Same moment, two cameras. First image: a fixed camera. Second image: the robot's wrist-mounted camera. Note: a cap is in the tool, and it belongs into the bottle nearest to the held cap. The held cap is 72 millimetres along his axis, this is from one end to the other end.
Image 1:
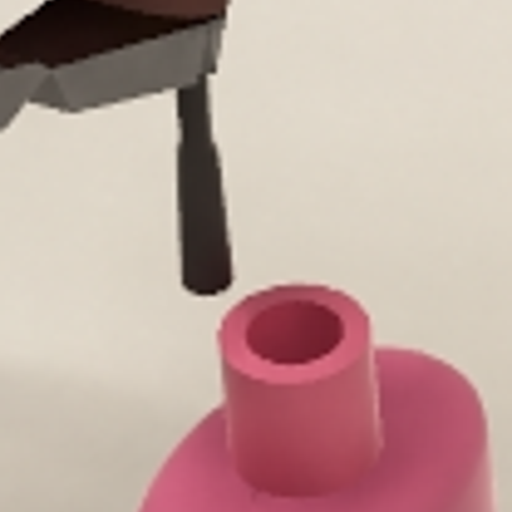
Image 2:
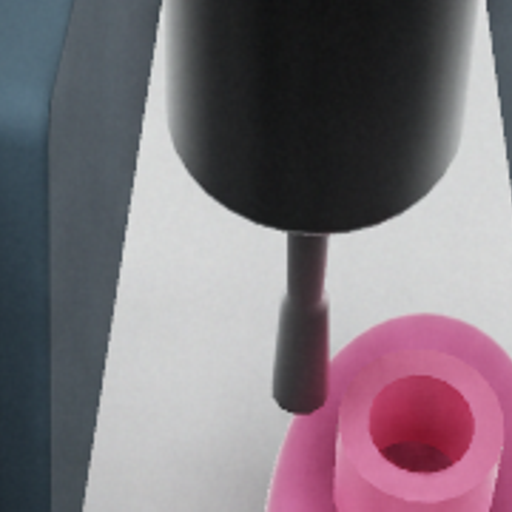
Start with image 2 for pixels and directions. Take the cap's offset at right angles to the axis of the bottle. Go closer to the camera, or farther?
Closer.

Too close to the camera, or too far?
Too far.

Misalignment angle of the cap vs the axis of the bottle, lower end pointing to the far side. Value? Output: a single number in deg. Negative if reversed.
-1.2

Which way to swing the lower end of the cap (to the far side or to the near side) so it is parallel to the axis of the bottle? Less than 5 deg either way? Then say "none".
none

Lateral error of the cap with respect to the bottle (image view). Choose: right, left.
Left

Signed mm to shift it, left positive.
-8.3 mm
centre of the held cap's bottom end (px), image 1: (207, 278)
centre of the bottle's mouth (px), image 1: (294, 333)
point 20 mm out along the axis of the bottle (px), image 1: (273, 118)
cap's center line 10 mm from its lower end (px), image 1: (198, 171)
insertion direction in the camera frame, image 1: [0.10, 0.78, 0.62]
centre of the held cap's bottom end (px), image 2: (300, 388)
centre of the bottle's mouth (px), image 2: (421, 423)
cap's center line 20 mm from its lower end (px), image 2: (308, 234)
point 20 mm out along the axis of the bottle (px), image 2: (441, 278)
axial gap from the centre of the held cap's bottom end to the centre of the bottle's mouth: 0.8 mm
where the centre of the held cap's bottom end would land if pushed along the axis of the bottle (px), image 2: (299, 393)
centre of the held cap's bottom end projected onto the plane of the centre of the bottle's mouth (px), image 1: (208, 287)

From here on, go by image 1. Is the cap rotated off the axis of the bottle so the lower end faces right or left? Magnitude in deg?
1.0 deg left

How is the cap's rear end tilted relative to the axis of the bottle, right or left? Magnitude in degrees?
1.0 deg right

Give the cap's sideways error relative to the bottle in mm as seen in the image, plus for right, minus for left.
-5.9 mm

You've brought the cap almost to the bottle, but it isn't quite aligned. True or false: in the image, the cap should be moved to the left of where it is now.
False

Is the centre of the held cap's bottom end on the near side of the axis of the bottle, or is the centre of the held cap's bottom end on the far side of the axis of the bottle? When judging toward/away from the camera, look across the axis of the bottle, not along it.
far side

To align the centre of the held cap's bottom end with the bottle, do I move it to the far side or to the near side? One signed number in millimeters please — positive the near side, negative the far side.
6.0

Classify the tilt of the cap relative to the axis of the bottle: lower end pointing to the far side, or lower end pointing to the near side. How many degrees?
0.7 deg to the near side
